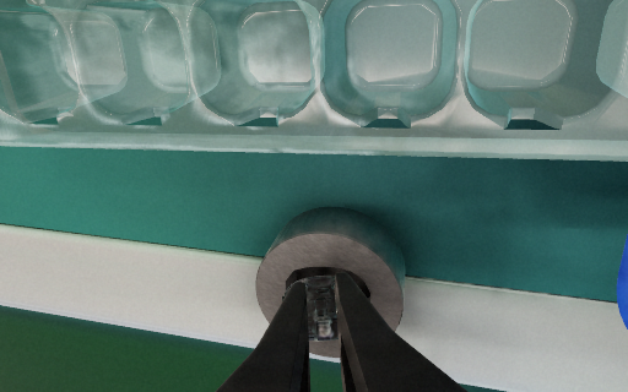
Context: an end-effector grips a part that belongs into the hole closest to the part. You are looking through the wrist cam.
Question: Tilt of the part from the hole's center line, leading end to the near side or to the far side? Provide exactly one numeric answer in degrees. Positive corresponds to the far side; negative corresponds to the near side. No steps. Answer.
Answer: 11.5
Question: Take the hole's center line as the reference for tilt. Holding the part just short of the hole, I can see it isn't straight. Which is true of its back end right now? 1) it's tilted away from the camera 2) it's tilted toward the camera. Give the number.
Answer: 2
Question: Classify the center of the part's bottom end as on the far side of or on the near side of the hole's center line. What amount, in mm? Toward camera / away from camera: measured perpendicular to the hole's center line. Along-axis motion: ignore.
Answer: 0.3 mm to the far side
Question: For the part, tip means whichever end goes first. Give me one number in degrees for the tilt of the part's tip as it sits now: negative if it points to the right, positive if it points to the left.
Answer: +10.6°
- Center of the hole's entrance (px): [326, 299]
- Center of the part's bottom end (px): [322, 308]
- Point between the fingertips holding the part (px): [321, 296]
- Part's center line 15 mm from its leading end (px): [324, 336]
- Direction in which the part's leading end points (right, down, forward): [-0.02, -0.25, 0.97]
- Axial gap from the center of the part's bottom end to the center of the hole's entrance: 4.1 mm
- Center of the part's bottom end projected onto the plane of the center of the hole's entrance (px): [325, 299]
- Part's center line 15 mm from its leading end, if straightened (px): [311, 342]
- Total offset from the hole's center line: 0.5 mm
